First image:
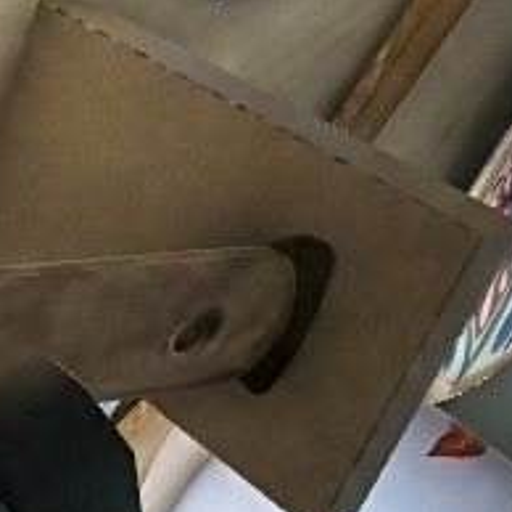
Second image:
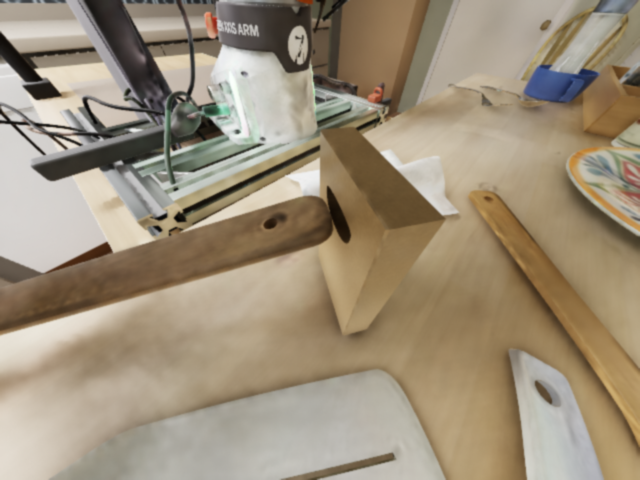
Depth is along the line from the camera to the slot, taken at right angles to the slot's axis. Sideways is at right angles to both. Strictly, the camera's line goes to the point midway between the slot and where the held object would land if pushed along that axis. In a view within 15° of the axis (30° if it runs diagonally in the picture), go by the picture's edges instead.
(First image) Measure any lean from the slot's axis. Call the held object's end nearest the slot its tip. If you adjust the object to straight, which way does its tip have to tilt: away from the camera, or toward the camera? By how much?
Away from the camera, 6 degrees
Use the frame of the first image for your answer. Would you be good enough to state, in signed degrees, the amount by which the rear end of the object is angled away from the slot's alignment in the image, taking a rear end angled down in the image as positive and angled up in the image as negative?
-7°
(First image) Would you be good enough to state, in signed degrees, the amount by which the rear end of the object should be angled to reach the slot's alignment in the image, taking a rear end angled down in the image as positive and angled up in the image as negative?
+7°
